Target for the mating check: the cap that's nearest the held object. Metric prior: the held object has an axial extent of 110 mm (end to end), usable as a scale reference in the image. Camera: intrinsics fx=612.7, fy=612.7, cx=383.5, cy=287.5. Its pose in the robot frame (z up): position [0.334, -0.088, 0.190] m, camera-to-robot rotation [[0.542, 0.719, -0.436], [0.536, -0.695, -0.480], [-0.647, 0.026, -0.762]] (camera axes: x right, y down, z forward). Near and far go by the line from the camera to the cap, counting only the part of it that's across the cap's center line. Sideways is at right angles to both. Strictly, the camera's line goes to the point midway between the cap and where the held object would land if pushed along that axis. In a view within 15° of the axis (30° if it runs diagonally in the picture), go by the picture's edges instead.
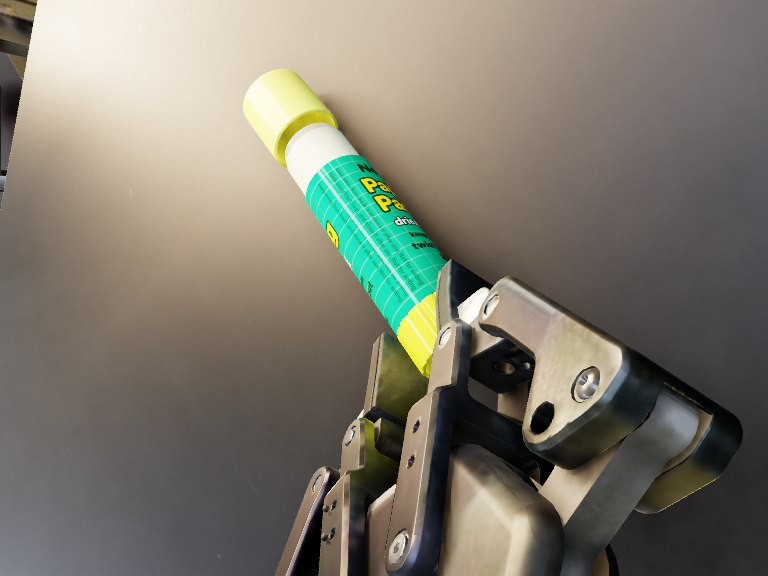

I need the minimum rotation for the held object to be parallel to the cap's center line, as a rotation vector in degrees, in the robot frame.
[0, 3, 0]
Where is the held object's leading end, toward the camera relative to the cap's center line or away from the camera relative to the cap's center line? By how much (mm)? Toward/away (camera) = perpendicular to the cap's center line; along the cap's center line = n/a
Away, 2 mm
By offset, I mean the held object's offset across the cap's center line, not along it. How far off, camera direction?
2 mm too far from the camera.
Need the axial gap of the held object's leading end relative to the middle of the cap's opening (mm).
3 mm
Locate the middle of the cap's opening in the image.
(307, 140)
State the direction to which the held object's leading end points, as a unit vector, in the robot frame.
[-1.00, 0.00, -0.05]
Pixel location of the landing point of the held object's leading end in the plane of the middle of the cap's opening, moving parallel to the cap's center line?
(308, 143)
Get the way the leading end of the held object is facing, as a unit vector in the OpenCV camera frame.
[-0.51, -0.72, 0.47]
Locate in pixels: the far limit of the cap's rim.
(320, 157)
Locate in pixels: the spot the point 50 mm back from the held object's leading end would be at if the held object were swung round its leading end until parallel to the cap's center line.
(375, 228)
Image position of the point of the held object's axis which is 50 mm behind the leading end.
(370, 228)
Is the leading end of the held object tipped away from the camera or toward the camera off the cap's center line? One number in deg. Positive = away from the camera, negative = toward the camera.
3
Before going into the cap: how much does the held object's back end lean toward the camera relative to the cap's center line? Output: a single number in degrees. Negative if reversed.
3
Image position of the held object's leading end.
(311, 147)
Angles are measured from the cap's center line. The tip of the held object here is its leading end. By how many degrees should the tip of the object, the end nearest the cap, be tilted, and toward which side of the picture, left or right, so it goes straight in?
2° to the left
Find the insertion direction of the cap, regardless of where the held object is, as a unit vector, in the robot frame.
[-1.00, 0.00, 0.00]
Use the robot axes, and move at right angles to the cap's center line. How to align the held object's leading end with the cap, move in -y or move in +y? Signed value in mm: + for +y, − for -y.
1
